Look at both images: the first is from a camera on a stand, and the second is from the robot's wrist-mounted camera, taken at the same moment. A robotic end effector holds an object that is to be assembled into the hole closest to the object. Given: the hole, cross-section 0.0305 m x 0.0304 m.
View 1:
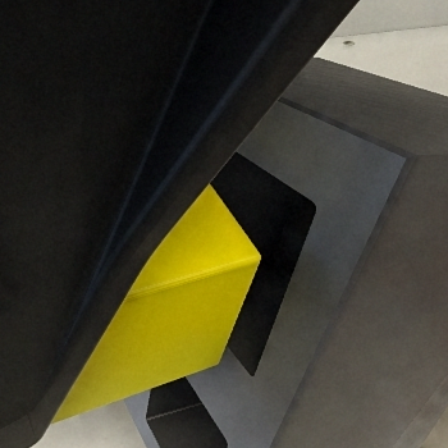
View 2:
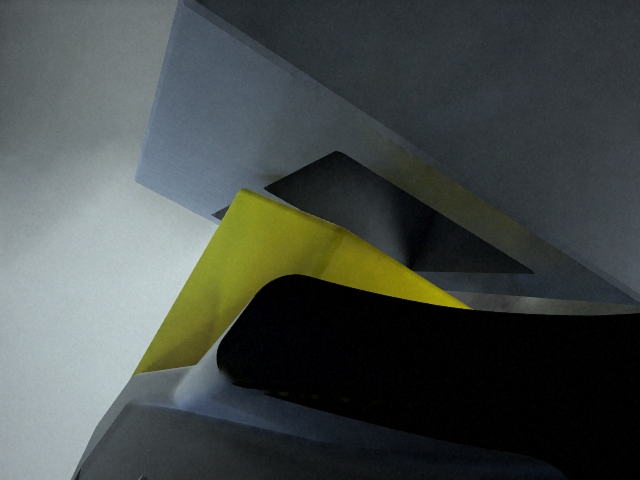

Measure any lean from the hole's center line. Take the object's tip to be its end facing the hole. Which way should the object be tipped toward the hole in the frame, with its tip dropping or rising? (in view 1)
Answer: dropping

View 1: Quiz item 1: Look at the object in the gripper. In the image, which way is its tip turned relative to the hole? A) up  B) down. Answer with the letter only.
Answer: A

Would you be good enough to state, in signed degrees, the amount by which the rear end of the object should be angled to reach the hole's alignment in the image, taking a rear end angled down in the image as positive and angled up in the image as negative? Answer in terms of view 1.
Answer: -8°

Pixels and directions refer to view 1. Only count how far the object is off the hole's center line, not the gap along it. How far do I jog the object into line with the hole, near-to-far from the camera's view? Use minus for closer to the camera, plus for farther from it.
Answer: -2 mm

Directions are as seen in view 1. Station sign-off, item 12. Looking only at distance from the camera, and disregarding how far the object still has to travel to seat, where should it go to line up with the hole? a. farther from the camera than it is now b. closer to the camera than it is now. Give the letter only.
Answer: b

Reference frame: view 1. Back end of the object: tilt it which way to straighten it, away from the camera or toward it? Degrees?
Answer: Toward the camera, 7°

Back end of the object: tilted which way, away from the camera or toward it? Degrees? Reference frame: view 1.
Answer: Away from the camera, 7°

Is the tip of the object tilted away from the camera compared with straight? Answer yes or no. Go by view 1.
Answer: no

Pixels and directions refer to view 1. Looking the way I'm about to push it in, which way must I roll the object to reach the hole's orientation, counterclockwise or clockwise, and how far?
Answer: Counterclockwise, 15°.

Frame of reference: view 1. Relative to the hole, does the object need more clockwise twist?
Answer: No.
